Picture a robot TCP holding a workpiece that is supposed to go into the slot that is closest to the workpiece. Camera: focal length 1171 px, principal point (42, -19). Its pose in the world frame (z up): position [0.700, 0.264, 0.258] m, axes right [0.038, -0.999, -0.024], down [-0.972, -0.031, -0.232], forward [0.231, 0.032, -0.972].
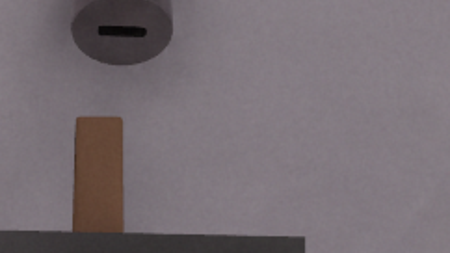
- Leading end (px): (99, 118)
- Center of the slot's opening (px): (121, 31)
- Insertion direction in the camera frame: [0.04, -0.68, 0.73]
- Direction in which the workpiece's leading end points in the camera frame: [0.04, -0.69, 0.72]
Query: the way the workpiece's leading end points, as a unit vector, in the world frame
[0.84, 0.00, -0.54]
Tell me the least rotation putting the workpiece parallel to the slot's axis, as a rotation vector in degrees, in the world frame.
[0, 1, 0]
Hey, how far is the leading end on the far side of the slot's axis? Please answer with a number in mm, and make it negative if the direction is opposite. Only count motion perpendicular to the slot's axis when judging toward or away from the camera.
5.5
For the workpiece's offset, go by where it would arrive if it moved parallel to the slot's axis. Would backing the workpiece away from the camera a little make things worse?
Yes
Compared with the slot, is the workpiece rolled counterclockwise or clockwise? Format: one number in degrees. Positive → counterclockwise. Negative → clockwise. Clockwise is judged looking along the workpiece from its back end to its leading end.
3
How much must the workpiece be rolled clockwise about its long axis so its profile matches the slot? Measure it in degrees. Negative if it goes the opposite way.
3
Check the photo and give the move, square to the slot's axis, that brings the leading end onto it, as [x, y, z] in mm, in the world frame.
[3.1, -3.9, 4.7]
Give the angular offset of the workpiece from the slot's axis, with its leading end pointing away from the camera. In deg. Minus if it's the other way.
-1
